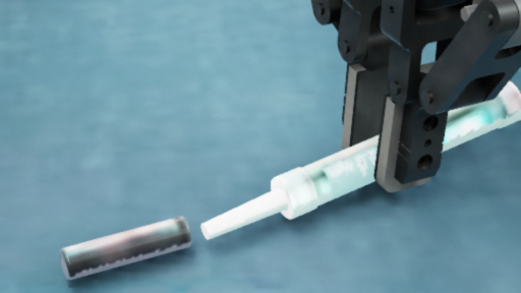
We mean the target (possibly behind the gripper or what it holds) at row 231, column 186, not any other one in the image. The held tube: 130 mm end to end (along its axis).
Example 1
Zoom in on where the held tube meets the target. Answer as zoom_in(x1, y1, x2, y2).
zoom_in(180, 163, 310, 293)
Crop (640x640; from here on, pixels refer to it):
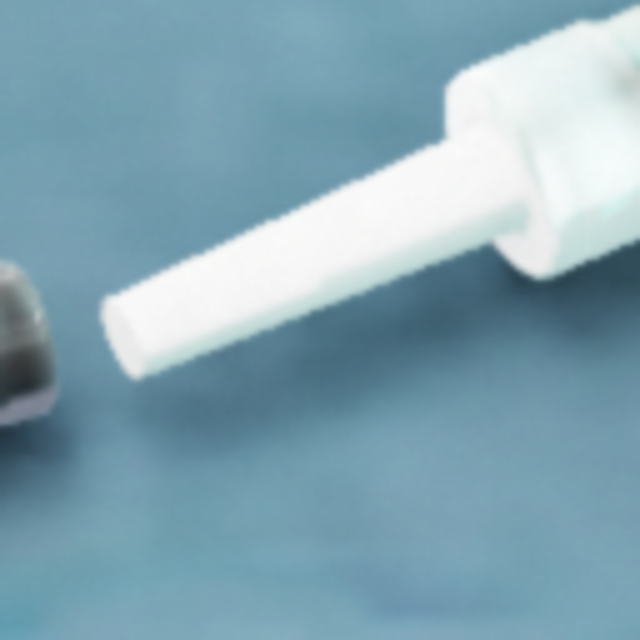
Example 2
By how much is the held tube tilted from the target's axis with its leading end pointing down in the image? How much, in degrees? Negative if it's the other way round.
7
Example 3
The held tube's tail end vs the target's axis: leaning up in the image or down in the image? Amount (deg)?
7° up
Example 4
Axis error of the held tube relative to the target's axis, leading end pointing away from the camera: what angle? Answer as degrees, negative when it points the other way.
-2
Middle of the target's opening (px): (32, 336)
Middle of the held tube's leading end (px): (122, 339)
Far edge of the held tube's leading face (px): (109, 342)
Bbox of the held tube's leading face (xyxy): [101, 298, 143, 379]
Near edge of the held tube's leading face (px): (136, 335)
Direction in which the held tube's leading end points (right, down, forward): [-0.86, 0.36, -0.36]
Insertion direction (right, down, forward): [-0.92, 0.24, -0.32]
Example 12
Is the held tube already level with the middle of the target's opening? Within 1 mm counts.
No
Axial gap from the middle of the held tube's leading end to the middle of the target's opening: 5.5 mm
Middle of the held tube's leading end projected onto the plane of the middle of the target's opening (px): (49, 359)
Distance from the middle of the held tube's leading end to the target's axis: 3.4 mm
